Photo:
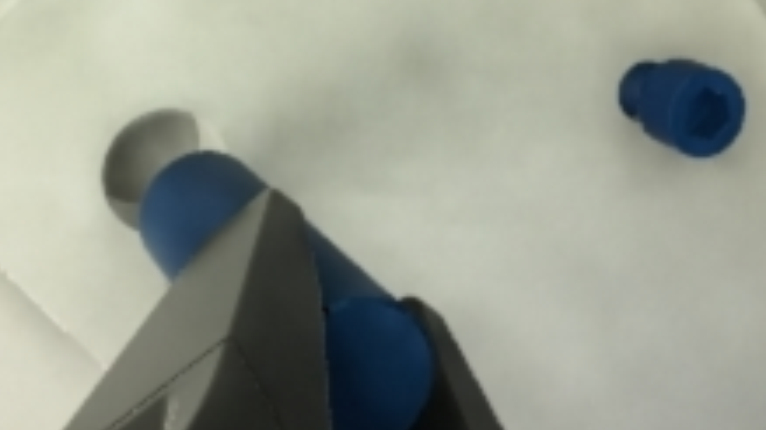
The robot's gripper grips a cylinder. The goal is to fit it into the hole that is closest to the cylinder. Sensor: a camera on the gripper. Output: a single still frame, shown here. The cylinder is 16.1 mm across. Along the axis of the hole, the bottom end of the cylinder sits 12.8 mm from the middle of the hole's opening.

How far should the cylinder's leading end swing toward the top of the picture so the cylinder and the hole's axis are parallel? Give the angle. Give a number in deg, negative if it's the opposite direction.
-0.8
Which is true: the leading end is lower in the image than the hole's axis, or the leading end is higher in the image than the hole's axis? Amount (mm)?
1.6 mm lower
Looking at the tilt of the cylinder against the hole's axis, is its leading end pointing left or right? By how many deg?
1.2° left
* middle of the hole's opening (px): (165, 172)
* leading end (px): (200, 212)
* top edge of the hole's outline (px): (165, 109)
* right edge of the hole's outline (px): (227, 166)
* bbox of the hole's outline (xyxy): [103, 110, 226, 234]
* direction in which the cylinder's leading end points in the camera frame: [-0.33, -0.13, 0.93]
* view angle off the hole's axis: 21.8°
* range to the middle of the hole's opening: 19.0 cm
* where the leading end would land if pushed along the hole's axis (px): (174, 183)
